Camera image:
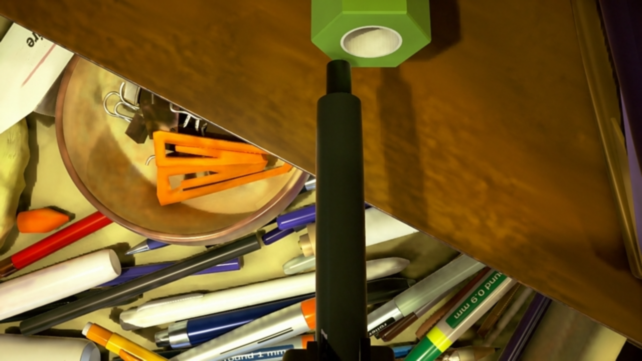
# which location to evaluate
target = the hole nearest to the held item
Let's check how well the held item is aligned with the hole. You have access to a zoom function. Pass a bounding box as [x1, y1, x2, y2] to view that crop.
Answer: [230, 0, 470, 240]
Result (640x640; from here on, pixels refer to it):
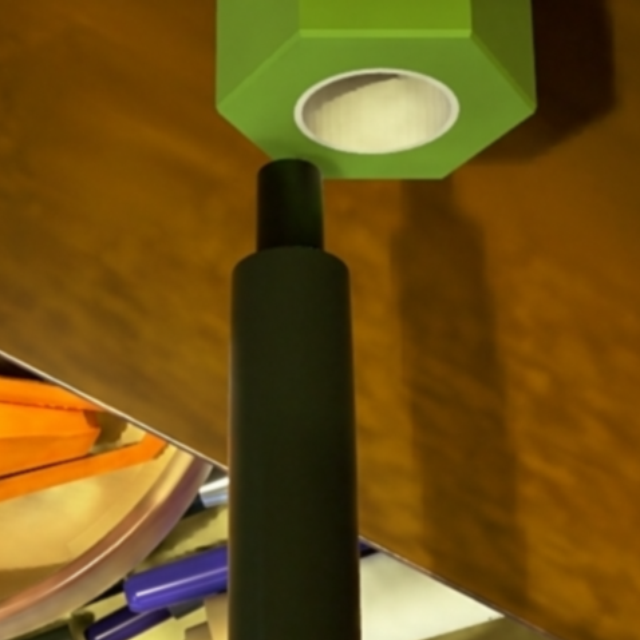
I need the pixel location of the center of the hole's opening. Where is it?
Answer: (376, 112)
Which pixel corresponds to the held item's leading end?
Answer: (289, 174)
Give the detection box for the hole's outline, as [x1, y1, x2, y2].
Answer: [302, 72, 451, 149]
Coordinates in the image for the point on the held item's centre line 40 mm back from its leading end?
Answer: (294, 601)
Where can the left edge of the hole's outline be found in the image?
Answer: (301, 114)
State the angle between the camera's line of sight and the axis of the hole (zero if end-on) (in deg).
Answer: 60°
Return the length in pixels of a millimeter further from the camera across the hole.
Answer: 5.9
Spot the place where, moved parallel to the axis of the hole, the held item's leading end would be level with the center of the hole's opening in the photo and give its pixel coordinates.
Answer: (289, 142)
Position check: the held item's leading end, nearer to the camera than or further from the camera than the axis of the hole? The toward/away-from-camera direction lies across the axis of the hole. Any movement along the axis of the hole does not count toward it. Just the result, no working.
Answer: Further
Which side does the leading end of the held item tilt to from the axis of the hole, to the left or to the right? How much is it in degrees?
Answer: 0°
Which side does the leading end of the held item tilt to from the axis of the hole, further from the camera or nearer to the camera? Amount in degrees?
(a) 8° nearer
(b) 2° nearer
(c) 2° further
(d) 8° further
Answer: c
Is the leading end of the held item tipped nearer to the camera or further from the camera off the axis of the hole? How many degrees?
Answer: Further, 2°
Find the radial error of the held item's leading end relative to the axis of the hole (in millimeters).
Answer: 9 mm
